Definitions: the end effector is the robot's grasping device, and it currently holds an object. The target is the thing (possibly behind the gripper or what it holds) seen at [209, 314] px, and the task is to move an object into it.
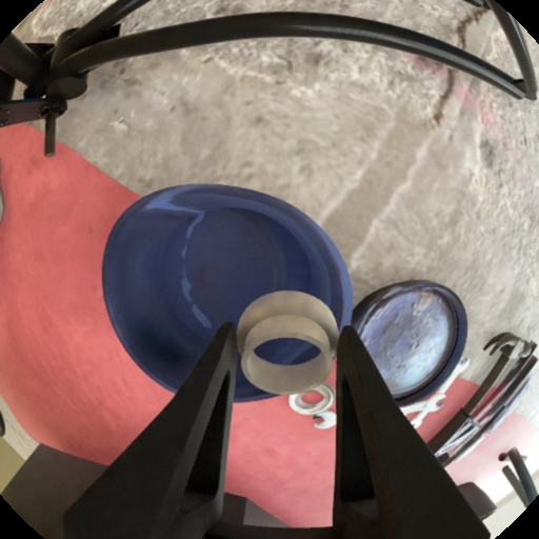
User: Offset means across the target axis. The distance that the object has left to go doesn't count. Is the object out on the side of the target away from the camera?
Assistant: No
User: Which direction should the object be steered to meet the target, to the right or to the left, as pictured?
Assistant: It should be steered to the left.
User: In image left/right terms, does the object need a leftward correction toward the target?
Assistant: Yes
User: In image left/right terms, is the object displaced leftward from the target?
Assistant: No
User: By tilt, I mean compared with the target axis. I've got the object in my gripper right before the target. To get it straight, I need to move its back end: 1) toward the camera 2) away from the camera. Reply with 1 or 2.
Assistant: 1
